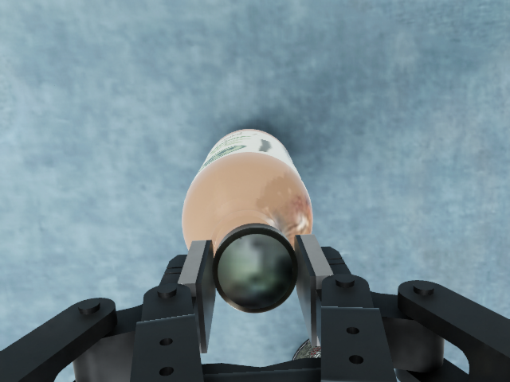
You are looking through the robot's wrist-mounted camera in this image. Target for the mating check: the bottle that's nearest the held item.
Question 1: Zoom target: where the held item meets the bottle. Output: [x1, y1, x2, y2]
[180, 170, 320, 310]
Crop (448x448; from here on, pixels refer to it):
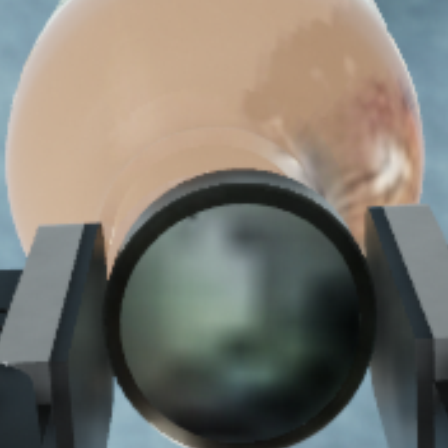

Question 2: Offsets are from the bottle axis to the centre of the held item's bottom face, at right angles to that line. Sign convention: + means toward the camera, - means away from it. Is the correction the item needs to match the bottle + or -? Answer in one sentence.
The correction is -.

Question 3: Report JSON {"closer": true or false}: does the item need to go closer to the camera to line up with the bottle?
{"closer": false}

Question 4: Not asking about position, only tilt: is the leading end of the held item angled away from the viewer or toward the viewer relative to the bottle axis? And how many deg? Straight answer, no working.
11 deg away

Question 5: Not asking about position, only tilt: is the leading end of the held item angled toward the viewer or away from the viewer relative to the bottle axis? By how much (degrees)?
11 deg away

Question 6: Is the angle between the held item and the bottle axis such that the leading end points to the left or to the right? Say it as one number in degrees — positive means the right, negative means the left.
+1

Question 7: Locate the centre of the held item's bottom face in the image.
(238, 294)

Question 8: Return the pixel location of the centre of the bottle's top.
(212, 274)

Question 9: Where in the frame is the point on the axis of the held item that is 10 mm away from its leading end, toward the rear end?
(238, 312)

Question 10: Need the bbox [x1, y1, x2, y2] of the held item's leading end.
[109, 167, 365, 422]

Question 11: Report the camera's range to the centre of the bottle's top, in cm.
17.5 cm

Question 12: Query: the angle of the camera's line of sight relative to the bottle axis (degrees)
22

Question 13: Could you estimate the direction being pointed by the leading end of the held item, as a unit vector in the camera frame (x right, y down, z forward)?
[0.01, -0.04, 1.00]

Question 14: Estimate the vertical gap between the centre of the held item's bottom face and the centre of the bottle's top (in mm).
8.0

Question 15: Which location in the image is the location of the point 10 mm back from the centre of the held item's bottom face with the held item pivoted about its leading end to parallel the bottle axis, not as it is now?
(239, 329)

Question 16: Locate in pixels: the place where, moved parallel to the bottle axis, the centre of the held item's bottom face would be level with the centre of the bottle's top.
(238, 269)

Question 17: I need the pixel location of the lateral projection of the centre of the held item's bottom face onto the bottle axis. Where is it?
(212, 300)
